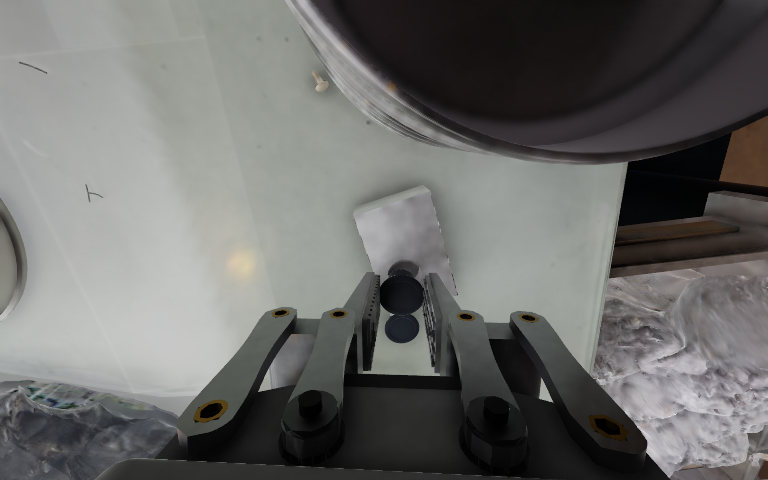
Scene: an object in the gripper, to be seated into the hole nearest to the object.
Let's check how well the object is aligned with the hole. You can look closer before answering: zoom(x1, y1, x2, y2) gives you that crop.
zoom(340, 230, 440, 330)
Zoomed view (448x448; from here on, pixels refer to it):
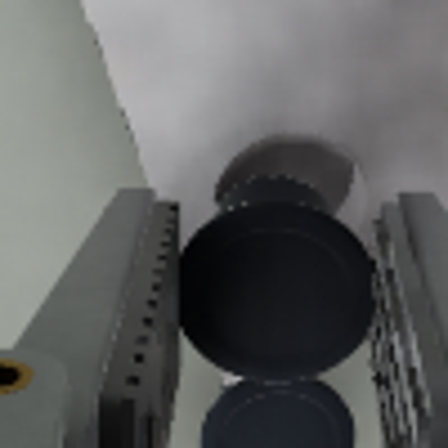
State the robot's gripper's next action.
Swing the object's rear end 7 degrees to the right, pivoting on its leading end. Move the object 0.29 cm to the right and 0.28 cm away from the viewer. Then slide it straight in.
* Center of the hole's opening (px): (290, 203)
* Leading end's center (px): (274, 229)
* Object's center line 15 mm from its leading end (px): (274, 290)
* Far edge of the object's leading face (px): (288, 281)
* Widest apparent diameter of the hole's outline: 153 px
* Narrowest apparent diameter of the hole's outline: 137 px
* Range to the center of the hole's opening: 18.7 cm
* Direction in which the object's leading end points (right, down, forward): [0.05, -0.36, 0.93]
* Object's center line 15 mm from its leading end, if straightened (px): (288, 286)
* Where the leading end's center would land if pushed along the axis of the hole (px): (265, 191)
